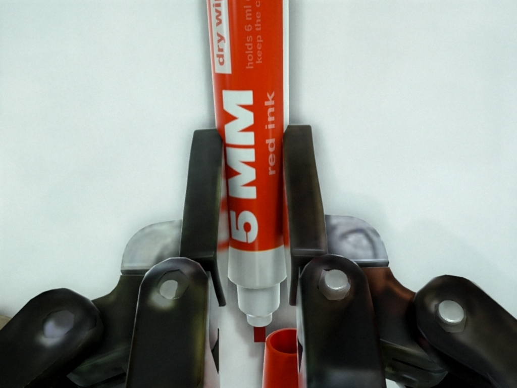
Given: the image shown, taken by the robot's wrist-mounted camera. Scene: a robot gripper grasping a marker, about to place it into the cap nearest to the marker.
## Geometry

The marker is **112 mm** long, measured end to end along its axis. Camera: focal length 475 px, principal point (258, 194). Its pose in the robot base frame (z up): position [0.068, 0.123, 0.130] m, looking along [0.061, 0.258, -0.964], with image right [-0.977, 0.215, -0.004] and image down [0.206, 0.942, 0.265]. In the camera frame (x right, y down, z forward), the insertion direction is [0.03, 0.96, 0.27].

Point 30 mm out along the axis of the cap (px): (289, 243)
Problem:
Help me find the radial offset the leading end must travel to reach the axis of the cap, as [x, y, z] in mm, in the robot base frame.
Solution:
[-8.7, 1.6, -3.5]
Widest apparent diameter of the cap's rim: 42 px
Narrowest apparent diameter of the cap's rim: 23 px
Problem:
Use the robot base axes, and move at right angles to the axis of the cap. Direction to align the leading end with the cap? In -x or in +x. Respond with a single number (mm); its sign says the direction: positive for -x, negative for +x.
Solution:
8.7
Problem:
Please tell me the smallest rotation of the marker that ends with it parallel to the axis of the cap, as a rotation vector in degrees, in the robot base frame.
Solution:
[4, -1, 0]
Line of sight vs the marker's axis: 53°
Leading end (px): (260, 338)
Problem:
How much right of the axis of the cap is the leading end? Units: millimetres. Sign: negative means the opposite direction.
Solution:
-8.7
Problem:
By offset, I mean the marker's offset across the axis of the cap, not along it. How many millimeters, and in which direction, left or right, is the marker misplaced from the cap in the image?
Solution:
8.7 mm, left
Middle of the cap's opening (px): (291, 341)
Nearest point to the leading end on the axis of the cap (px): (290, 331)
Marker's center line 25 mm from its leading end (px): (257, 258)
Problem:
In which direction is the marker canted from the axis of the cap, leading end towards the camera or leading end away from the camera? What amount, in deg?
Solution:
4° away
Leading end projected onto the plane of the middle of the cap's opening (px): (260, 349)
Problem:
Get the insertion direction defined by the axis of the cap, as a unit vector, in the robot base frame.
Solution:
[0.19, 0.98, 0.00]
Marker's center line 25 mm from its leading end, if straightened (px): (257, 255)
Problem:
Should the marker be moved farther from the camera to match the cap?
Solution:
Yes
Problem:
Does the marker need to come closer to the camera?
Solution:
No.
